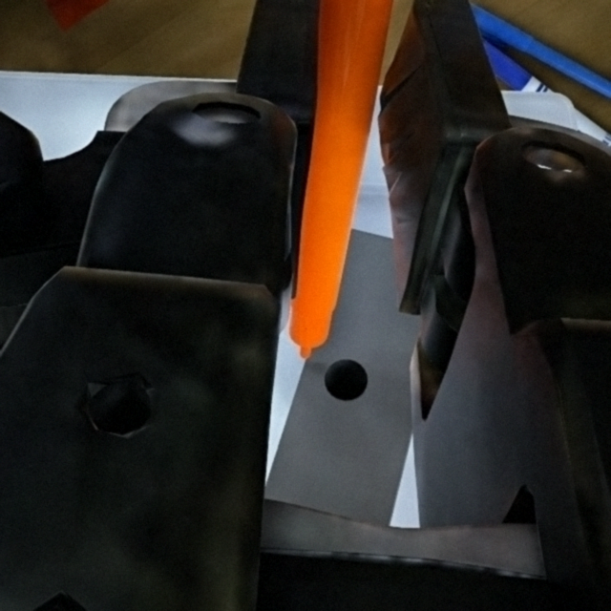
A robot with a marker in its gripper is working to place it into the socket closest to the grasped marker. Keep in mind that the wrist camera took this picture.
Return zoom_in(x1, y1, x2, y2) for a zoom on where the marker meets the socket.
zoom_in(200, 230, 410, 440)
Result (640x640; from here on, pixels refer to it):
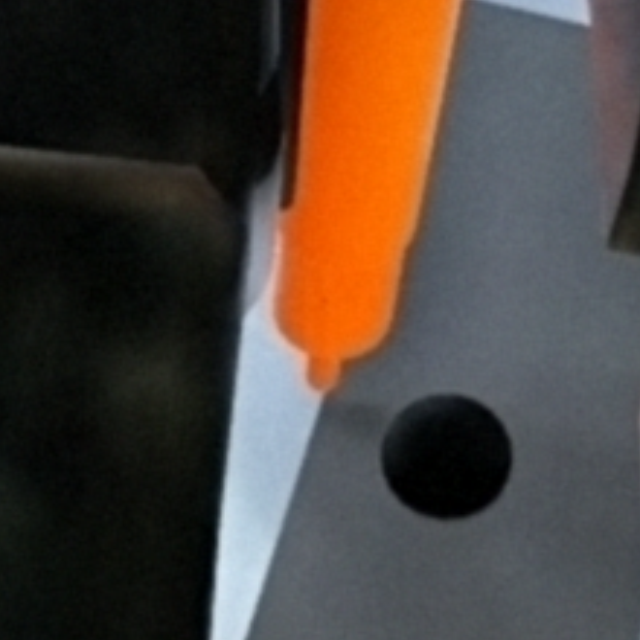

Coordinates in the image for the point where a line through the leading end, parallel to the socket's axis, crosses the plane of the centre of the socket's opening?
(321, 394)

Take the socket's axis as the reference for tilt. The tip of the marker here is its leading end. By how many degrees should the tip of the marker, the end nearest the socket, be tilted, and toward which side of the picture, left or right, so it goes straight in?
7.4° to the right

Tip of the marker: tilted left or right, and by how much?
Left by 7.4°

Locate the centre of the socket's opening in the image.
(446, 455)

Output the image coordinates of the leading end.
(320, 384)

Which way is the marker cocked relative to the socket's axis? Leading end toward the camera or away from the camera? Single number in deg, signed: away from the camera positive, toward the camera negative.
-12.3

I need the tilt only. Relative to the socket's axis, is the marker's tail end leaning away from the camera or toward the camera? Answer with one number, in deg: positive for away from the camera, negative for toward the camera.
12.3

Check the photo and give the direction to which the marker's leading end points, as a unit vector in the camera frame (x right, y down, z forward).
[-0.08, 0.59, 0.80]

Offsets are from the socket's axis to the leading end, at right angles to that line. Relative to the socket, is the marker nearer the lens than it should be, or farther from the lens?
Farther

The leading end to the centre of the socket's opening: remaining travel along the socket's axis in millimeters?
2 mm

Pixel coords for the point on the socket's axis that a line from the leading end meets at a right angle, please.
(446, 446)

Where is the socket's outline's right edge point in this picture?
(512, 452)

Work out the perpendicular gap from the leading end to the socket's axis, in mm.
10 mm
